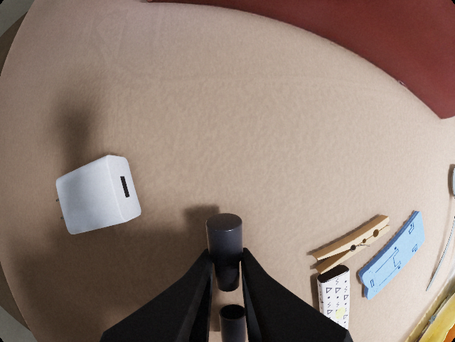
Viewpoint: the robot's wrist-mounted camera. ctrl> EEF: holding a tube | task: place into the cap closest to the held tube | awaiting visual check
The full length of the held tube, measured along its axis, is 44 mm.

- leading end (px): (228, 283)
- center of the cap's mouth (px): (232, 311)
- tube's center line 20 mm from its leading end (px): (226, 258)
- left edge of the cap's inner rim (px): (220, 312)
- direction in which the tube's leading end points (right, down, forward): [0.04, 0.97, 0.24]
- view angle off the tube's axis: 43°
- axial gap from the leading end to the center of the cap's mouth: 25 mm
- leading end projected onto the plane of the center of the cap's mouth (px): (229, 313)
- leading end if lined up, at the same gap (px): (231, 281)
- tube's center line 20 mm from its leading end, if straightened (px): (226, 253)
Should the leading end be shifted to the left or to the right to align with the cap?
right
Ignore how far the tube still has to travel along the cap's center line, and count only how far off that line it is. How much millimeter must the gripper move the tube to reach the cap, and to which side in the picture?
2 mm to the right
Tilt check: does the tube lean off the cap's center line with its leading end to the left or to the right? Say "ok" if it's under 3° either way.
ok
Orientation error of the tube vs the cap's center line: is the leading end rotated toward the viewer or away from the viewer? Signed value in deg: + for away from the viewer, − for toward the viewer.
14
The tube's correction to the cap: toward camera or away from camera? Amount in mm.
Away from camera, 2 mm.
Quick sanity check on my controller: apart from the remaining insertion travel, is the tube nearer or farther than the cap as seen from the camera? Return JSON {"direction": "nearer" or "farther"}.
{"direction": "nearer"}
